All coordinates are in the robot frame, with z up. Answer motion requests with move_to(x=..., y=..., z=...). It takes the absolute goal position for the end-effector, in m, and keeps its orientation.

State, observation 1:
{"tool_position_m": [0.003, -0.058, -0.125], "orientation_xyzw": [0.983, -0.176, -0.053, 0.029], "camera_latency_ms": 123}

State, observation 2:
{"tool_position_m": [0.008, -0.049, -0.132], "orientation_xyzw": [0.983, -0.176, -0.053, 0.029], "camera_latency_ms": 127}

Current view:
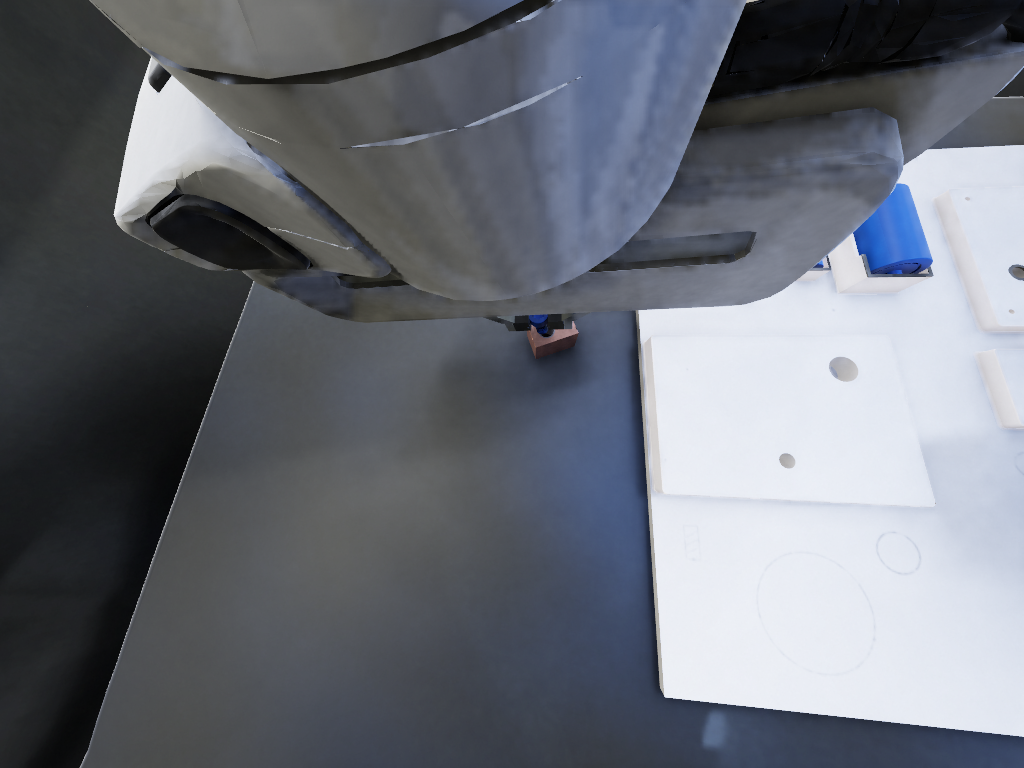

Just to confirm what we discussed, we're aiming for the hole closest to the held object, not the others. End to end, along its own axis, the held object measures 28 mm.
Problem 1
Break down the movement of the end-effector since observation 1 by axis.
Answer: [0.005, 0.009, -0.007]
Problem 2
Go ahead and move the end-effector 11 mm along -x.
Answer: move_to(x=-0.003, y=-0.049, z=-0.132)
